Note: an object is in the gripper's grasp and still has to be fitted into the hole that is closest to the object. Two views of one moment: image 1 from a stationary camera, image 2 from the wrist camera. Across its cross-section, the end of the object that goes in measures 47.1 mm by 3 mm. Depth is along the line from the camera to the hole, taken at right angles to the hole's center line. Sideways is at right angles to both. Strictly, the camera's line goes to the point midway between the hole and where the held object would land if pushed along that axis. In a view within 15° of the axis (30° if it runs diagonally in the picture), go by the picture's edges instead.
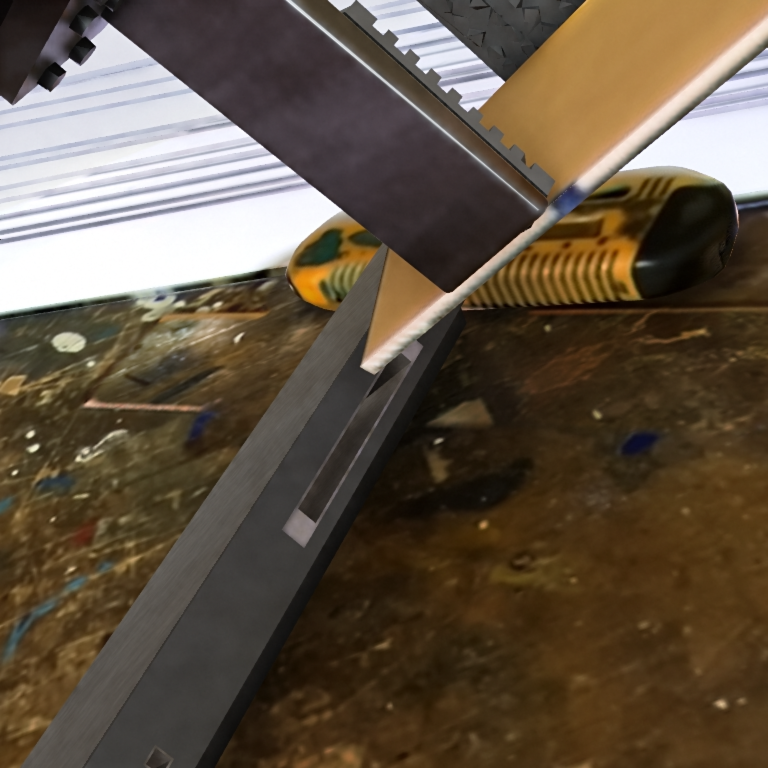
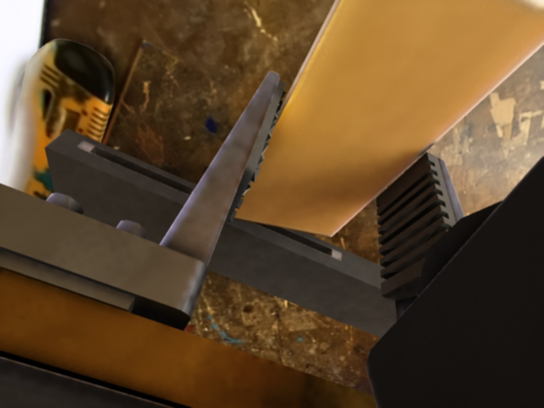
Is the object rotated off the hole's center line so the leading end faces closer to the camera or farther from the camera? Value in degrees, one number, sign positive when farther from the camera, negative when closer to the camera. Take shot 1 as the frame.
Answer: 1
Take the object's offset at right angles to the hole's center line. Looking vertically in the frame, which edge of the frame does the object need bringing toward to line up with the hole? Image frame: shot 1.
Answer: The bottom edge
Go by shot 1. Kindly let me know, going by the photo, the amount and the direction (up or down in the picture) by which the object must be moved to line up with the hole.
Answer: Down, 18.8 mm
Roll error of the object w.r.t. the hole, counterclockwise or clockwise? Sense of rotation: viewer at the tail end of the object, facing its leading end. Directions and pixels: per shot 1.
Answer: Counterclockwise
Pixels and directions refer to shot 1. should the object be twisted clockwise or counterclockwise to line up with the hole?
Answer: clockwise
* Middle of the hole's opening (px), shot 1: x=358, y=430
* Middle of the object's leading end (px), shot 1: x=388, y=275
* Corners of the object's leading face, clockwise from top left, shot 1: x=401, y=186, x=414, y=194, x=373, y=375, x=359, y=367
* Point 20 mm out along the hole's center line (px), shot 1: x=417, y=384
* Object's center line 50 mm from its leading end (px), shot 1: x=560, y=116
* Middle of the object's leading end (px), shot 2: x=282, y=225
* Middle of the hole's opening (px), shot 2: x=291, y=235
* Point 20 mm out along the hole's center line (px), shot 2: x=309, y=213
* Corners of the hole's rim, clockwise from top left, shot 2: x=249, y=213, x=332, y=249, x=331, y=256, x=247, y=219
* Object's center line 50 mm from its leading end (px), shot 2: x=352, y=137
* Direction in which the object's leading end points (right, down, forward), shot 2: [-0.39, 0.57, 0.72]
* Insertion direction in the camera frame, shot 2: [-0.39, 0.58, 0.72]
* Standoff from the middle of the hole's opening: 23.8 mm
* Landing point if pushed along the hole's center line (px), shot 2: x=261, y=251
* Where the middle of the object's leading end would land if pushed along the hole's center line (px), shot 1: x=322, y=336
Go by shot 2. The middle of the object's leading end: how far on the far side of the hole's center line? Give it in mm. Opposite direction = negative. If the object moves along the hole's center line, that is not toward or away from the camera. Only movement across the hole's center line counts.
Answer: -20.0
